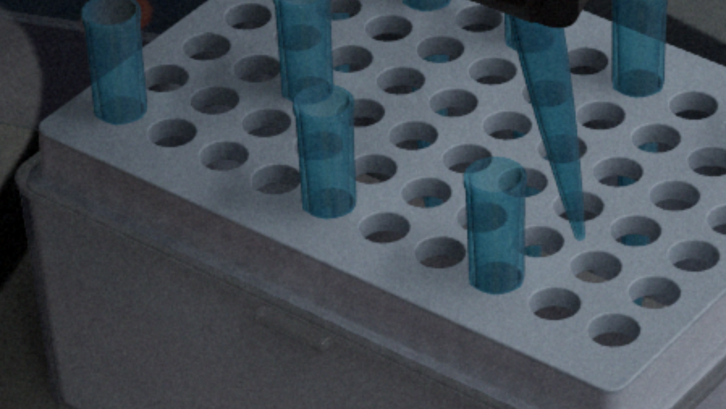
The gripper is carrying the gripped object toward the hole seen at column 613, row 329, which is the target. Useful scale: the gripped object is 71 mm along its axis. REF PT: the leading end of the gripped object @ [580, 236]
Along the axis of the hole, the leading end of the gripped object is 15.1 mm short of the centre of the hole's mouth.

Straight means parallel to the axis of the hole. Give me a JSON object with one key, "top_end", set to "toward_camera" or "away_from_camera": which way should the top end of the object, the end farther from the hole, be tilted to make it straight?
{"top_end": "away_from_camera"}

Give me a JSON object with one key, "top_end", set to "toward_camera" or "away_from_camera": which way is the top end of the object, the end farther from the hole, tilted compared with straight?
{"top_end": "toward_camera"}

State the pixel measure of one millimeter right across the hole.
6.9

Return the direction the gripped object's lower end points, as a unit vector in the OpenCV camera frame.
[0.15, 0.62, 0.77]

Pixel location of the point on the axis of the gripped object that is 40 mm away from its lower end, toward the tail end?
[541, 48]

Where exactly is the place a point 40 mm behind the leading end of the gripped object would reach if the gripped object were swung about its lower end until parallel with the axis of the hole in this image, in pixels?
[580, 6]

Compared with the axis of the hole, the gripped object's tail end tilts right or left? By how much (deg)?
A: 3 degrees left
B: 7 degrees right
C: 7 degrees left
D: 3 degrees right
C

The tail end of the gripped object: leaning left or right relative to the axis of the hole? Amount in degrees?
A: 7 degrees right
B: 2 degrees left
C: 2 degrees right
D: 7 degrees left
D

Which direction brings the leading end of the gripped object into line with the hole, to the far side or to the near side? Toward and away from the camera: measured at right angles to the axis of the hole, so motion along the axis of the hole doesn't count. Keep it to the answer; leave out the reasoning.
Near side
